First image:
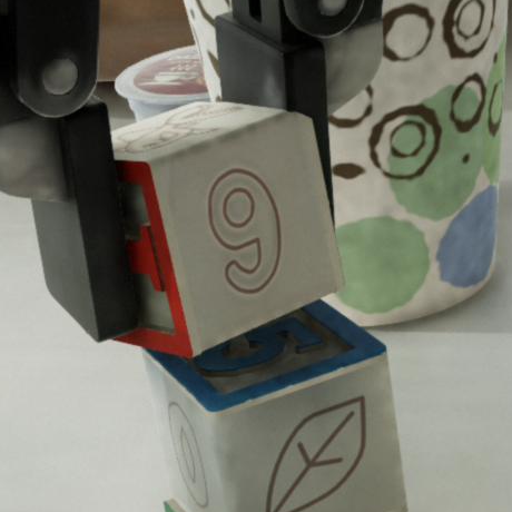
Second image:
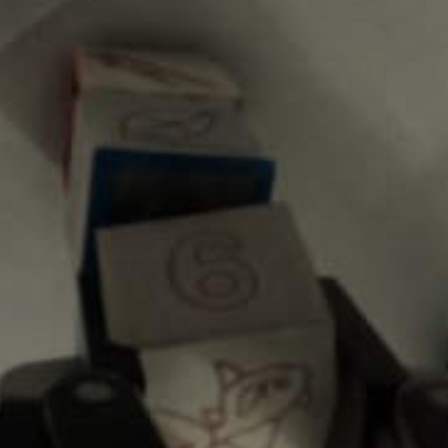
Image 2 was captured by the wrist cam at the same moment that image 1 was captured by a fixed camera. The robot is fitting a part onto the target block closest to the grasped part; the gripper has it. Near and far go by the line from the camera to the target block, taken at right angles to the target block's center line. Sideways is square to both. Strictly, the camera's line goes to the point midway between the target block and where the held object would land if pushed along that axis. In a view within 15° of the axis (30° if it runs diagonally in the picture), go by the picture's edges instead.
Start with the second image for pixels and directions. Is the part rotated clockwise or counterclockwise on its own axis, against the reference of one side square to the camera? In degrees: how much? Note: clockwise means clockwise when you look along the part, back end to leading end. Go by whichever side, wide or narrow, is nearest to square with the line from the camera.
6 deg clockwise

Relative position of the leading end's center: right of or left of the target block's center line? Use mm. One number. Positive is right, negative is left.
0.7

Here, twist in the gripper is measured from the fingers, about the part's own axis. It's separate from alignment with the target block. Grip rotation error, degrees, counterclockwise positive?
+12°

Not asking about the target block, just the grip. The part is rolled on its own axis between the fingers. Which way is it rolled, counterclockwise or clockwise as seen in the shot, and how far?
Counterclockwise, 12°

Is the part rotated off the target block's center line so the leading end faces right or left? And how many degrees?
4 deg right

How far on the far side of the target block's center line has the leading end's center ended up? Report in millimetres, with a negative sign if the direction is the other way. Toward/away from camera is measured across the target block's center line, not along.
8.0

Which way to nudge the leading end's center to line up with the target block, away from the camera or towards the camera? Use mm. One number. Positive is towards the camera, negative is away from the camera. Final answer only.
8.0

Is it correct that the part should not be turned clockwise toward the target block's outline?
No

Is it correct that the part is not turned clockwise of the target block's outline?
Yes

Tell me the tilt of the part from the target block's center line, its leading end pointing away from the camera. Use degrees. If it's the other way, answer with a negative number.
-8

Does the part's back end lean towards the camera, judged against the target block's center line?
No
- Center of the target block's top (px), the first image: (259, 342)
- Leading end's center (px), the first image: (213, 312)
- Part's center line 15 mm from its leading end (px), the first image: (192, 221)
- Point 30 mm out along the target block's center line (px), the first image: (230, 161)
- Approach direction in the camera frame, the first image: [0.16, 0.89, 0.43]
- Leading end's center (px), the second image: (197, 286)
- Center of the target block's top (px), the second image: (174, 236)
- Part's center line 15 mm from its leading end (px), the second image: (212, 347)
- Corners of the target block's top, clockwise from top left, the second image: (93, 147), (279, 159), (249, 319), (75, 308)
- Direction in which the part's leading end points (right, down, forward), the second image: [0.01, -0.52, 0.85]
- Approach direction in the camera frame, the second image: [0.00, -0.38, 0.92]
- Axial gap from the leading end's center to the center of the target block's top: 3.9 mm
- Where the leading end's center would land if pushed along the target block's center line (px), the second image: (192, 275)
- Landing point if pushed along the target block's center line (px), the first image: (217, 334)

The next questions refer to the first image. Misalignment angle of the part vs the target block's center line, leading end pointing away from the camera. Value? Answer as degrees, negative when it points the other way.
-9

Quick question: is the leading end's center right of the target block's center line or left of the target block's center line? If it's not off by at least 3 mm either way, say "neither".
Left

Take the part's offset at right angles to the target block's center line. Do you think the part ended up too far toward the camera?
No

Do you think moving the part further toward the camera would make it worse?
No
